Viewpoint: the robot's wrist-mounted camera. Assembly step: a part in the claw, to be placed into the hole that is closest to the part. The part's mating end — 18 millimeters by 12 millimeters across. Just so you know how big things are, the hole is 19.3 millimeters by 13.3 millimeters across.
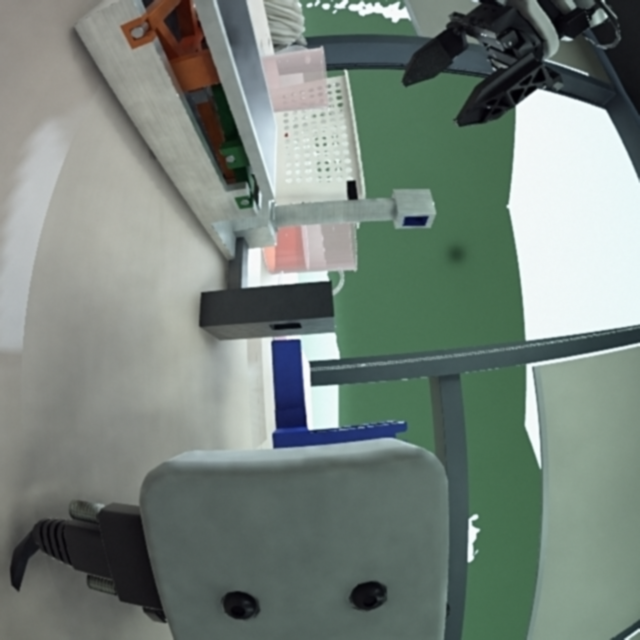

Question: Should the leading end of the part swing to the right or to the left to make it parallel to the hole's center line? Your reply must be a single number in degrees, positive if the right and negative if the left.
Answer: 1
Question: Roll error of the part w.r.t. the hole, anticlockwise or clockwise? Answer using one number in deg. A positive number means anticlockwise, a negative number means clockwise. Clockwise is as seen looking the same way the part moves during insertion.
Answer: -7
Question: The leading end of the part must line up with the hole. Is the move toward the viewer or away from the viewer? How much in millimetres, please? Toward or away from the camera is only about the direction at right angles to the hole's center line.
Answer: Unclear from this view: probably between 9.0 mm toward and 1.0 mm away. I'd look again from closer, or from another side.
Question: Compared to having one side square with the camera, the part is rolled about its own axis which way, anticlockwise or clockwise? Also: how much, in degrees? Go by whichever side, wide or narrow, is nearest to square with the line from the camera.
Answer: 1 deg anticlockwise
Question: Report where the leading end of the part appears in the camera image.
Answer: [286, 341]
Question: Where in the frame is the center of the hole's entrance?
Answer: [285, 326]
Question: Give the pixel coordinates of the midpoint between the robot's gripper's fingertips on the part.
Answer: [294, 476]
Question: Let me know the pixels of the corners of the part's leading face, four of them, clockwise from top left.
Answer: [270, 339], [300, 338], [300, 342], [272, 343]
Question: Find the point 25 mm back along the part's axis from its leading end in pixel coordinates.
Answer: [288, 381]
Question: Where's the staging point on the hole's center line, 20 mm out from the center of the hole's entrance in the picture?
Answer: [286, 358]
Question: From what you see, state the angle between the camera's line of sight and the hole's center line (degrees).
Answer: 74
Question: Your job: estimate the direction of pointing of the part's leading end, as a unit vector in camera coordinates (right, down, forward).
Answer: [-0.08, -0.96, 0.26]
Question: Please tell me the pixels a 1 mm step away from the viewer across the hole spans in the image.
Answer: 0.4
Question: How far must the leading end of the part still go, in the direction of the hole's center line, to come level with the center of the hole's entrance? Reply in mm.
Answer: 9.2 mm
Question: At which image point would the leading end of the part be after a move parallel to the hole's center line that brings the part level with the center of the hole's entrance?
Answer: [285, 326]
